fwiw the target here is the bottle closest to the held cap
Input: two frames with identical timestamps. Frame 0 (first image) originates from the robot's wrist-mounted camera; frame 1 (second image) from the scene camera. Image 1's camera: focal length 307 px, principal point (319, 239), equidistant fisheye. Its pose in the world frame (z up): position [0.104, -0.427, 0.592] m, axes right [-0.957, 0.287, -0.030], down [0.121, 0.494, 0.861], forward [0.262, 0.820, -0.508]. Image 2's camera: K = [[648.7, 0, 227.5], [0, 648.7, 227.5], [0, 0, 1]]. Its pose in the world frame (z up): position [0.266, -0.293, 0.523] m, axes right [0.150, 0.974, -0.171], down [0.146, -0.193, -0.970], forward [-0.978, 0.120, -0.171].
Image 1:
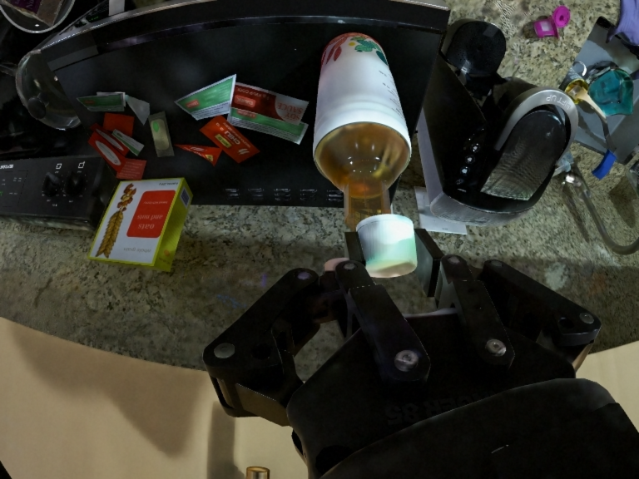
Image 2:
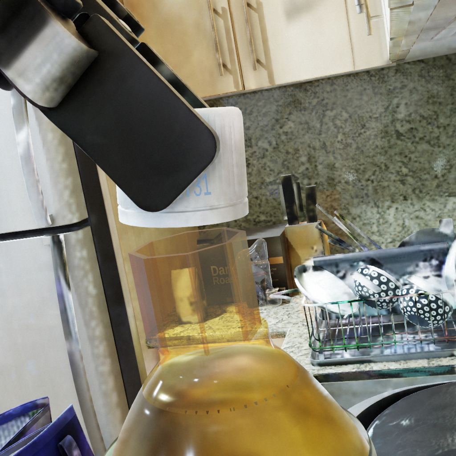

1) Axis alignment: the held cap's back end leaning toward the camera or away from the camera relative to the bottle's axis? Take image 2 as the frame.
Toward

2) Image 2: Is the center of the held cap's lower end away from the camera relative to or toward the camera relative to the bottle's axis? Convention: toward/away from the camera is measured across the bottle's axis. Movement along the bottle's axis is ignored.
Away

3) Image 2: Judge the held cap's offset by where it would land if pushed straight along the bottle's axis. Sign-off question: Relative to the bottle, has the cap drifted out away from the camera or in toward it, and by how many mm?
Out away from the camera, 8.9 mm
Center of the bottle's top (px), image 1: (367, 221)
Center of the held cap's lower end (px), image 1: (384, 227)
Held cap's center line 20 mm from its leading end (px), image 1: (386, 261)
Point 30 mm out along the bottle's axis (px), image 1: (370, 270)
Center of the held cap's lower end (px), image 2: (184, 215)
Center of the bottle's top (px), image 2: (186, 241)
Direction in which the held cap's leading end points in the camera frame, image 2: [0.06, 0.98, 0.19]
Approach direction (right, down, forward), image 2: [0.17, 0.97, 0.17]
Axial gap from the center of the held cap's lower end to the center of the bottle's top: 0.0047 m
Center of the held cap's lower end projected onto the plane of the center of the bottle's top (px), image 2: (187, 234)
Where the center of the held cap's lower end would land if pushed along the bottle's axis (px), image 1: (383, 220)

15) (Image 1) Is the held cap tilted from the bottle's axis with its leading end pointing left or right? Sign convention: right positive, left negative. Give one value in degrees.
1
